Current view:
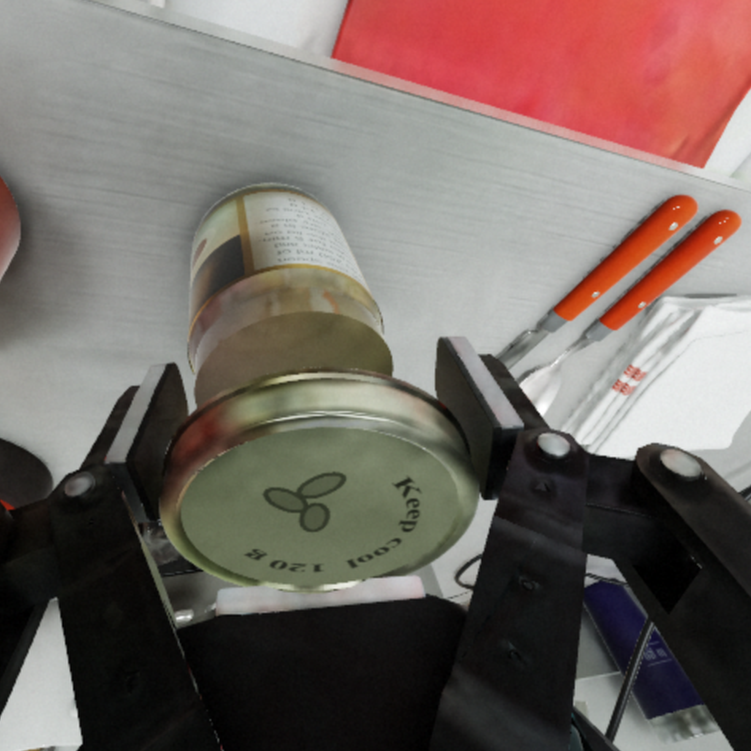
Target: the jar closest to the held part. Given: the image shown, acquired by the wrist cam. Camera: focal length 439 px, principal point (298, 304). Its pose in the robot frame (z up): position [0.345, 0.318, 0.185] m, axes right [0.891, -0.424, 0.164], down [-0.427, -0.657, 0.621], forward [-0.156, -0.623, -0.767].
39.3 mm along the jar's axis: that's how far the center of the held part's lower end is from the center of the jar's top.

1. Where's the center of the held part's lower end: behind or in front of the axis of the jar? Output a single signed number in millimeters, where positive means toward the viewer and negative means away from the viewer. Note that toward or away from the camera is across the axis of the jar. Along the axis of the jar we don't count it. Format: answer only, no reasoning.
11.8
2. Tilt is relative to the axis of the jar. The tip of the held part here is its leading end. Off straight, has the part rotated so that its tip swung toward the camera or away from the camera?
Away from the camera
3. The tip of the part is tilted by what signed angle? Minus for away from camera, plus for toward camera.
-6°
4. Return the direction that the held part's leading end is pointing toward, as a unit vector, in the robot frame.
[0.08, -0.14, -0.99]
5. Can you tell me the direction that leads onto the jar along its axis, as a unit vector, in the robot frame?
[0.00, 0.00, -1.00]
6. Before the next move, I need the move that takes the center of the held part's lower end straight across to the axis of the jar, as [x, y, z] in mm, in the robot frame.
[-4.0, -11.1, 0.0]
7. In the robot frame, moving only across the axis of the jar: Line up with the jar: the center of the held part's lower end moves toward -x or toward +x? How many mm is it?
-x, 4.0 mm
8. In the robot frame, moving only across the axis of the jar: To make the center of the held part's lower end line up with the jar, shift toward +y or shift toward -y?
-y
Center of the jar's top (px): (296, 388)
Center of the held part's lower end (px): (317, 478)
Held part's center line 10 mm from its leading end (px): (319, 517)
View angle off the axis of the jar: 50°
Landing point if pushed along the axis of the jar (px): (292, 365)
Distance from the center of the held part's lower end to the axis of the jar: 11.8 mm
